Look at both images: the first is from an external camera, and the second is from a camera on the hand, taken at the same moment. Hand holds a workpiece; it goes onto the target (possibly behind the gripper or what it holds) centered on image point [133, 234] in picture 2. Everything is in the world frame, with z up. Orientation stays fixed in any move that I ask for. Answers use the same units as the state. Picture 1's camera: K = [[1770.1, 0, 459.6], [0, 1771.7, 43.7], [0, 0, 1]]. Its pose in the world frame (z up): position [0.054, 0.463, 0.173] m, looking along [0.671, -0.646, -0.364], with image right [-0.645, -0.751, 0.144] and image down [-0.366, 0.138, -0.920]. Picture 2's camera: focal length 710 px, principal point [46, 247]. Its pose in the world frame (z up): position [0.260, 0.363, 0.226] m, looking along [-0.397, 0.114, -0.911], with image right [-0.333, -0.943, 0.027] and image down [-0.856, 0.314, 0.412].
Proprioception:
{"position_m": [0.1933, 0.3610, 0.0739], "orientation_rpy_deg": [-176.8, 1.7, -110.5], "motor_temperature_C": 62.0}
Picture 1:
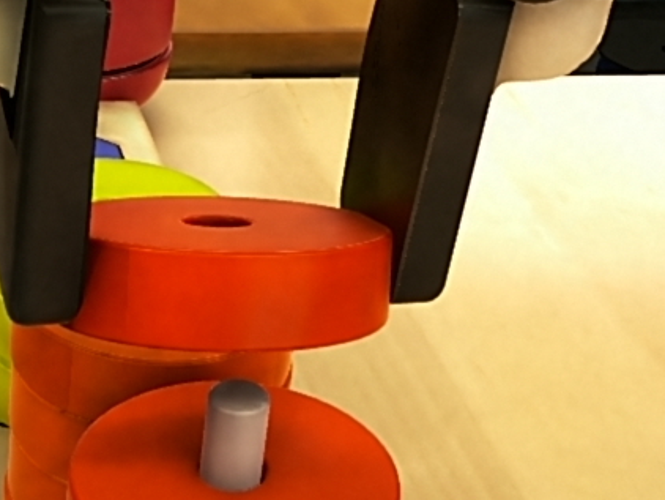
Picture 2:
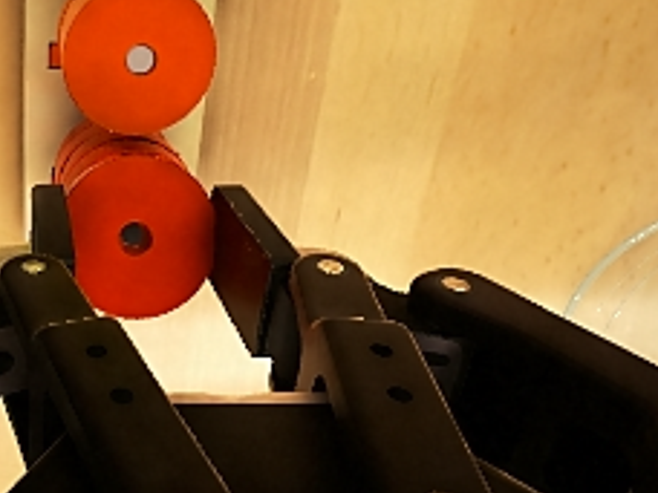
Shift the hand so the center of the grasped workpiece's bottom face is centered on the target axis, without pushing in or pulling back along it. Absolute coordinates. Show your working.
Now at [0.1933, 0.3610, 0.0739]
Move by [-0.0039, -0.0010, 0.0000]
x: 0.1933 - 0.0039 = 0.1894
y: 0.3610 - 0.0010 = 0.3600
z: 0.0739 + 0.0000 = 0.0739
Final answer: [0.1894, 0.3600, 0.0739]
